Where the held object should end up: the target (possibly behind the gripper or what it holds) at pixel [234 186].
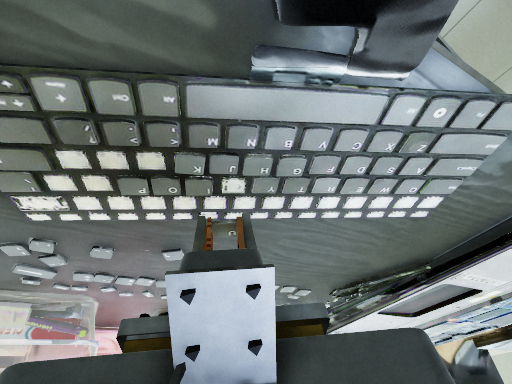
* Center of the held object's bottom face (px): [224, 227]
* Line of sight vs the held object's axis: 59°
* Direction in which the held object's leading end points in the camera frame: [-0.09, -0.80, 0.60]
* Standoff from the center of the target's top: 24.8 mm
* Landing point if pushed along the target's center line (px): [223, 192]
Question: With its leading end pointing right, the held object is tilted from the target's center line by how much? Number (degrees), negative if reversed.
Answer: 0
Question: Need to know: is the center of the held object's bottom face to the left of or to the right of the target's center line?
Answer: Left
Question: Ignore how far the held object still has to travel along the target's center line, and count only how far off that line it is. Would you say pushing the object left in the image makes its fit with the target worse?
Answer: Yes
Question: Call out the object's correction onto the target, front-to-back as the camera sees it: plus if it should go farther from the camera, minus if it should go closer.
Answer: -4.7 mm
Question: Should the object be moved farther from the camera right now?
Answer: No
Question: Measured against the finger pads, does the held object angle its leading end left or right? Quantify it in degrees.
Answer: Hard to tell from this view: probably between 52° left and 9° right. A closer look or another angle would help.
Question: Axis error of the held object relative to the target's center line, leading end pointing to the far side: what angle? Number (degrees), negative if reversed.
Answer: 0
